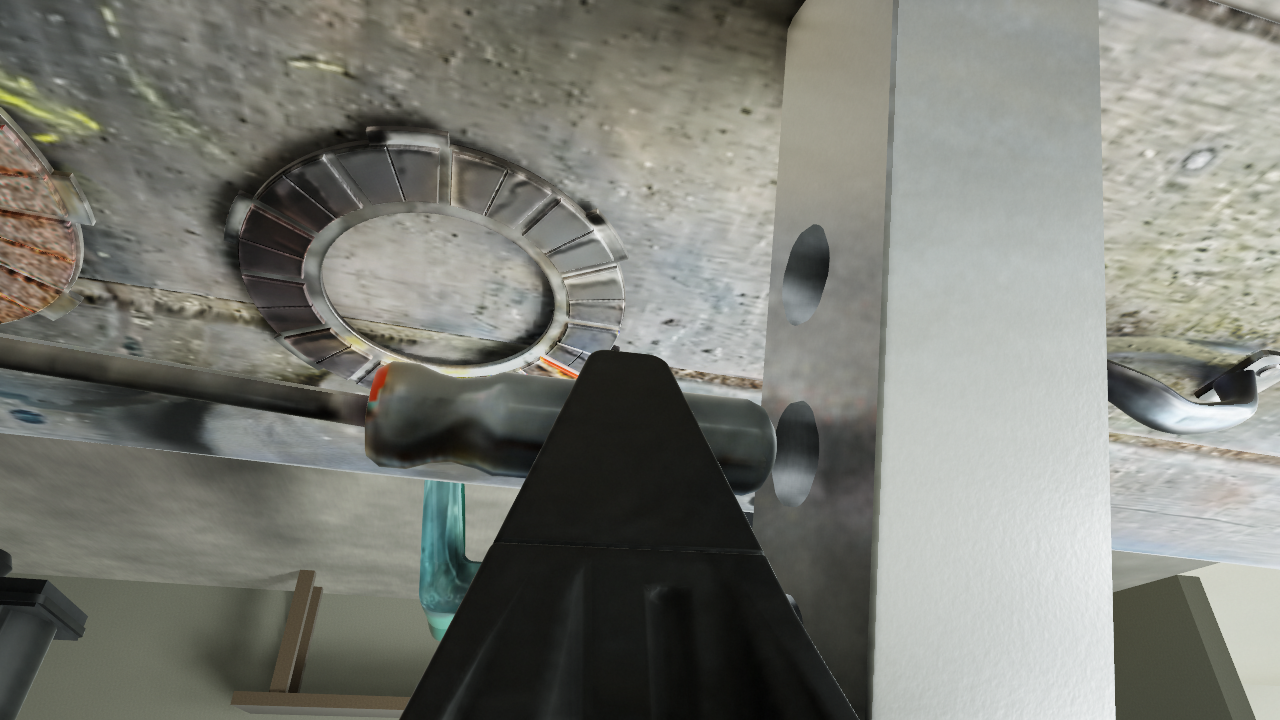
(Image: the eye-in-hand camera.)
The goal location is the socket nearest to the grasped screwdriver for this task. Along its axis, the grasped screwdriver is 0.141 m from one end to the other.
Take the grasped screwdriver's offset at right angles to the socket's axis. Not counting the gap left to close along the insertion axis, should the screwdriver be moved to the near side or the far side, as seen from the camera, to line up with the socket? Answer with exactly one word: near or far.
near

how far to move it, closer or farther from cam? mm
closer, 4 mm

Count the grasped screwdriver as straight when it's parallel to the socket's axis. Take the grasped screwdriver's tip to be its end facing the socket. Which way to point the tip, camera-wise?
Away from the camera.
